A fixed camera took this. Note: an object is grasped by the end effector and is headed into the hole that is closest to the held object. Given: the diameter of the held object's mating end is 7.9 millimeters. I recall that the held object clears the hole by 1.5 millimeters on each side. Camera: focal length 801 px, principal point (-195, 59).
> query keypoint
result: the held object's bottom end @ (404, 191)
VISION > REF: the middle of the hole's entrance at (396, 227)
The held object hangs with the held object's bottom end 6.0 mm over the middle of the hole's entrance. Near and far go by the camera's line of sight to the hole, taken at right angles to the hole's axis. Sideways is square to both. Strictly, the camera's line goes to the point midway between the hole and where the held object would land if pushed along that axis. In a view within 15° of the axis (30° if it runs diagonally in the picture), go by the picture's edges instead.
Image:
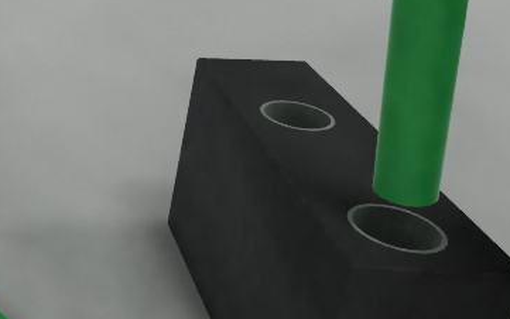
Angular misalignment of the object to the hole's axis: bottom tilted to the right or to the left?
Right
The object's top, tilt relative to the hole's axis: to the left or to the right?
Left
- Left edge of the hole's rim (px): (352, 213)
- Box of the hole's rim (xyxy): [352, 206, 442, 250]
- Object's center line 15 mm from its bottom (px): (417, 96)
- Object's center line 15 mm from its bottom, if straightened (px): (434, 96)
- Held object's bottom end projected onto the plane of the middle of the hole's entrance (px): (393, 226)
